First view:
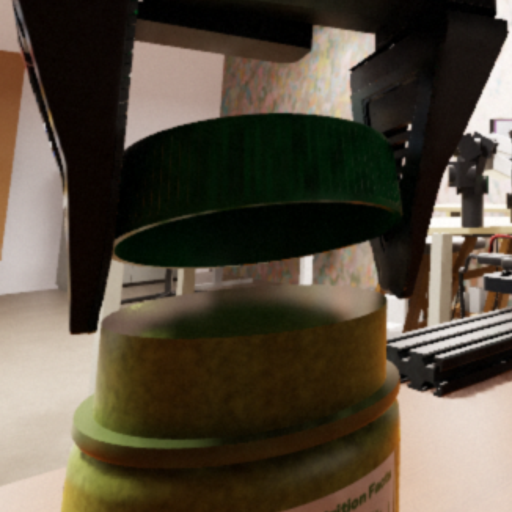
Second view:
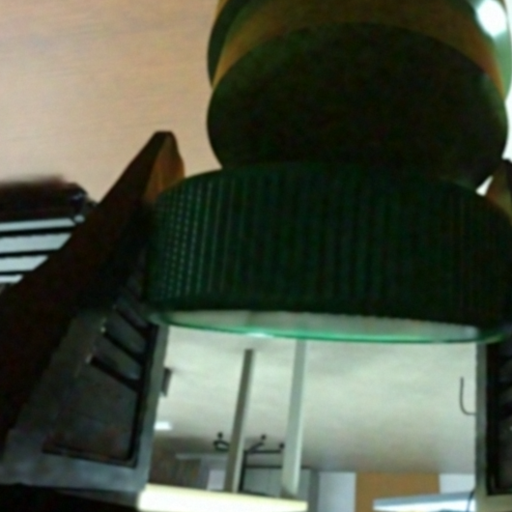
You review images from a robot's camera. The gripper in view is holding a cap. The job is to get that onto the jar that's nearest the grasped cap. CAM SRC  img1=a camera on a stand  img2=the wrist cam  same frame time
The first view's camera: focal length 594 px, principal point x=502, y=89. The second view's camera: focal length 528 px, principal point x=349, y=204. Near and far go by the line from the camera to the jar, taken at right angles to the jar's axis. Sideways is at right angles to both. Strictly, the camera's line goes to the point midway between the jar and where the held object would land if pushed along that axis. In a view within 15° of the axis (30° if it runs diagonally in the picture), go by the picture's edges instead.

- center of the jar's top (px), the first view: x=255, y=305
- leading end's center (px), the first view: x=266, y=238
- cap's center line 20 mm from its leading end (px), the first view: x=264, y=162
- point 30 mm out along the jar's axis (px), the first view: x=263, y=174
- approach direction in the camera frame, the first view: [0.01, 0.99, -0.17]
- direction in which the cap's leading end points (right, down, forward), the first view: [0.19, 0.90, -0.38]
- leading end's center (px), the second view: x=334, y=226
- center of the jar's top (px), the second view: x=356, y=149
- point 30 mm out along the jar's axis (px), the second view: x=350, y=285
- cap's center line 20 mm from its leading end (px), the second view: x=327, y=331
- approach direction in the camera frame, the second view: [0.04, -0.82, 0.57]
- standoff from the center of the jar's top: 14 mm
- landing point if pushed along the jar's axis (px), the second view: x=338, y=169
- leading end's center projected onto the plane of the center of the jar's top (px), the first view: x=263, y=299

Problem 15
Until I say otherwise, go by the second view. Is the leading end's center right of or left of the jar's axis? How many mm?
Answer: left, 4 mm

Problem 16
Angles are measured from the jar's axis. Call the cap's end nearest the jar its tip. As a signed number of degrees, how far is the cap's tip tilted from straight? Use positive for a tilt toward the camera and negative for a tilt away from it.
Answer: +17°

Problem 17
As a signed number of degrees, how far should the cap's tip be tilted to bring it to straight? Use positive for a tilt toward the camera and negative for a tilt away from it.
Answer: -17°

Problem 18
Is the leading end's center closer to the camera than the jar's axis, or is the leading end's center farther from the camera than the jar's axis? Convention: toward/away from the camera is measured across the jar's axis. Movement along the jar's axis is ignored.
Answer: farther

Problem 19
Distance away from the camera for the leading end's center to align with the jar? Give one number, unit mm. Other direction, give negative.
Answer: -7

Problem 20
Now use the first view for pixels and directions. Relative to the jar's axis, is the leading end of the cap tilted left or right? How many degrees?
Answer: right, 5°

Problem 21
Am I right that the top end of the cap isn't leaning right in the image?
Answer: Yes
